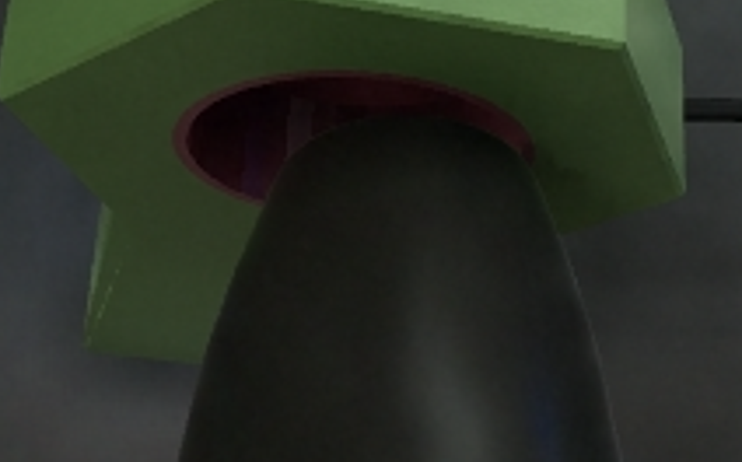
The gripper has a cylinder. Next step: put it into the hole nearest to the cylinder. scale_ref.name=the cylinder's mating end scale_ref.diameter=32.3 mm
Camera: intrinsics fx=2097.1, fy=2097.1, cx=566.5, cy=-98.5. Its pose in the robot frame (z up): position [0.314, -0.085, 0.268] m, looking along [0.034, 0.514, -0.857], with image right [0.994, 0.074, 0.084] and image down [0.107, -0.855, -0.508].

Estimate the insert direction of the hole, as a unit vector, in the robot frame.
[-0.06, 1.00, 0.00]
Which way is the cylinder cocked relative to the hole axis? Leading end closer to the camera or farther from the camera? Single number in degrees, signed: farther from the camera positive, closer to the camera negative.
11
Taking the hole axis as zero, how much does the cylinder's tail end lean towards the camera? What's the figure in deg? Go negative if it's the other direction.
11
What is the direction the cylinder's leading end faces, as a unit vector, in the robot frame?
[-0.09, 0.98, -0.20]
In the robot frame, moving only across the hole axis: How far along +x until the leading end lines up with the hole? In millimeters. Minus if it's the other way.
-5.2
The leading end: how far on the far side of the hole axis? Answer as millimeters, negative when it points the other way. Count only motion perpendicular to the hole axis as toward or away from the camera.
-2.2
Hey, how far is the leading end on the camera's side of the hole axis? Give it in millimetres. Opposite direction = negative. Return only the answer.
2.2
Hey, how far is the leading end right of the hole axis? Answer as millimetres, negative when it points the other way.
5.1
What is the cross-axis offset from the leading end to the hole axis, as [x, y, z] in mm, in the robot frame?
[-5.2, -0.3, -2.1]
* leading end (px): [406, 183]
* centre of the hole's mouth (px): [354, 151]
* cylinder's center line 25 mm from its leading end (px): [401, 421]
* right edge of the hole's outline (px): [524, 160]
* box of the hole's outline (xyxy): [186, 77, 519, 215]
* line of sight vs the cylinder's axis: 56 degrees
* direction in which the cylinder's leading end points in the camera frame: [-0.03, -0.74, 0.67]
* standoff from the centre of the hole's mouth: 4.0 mm
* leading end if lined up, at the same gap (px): [352, 189]
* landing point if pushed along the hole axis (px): [408, 145]
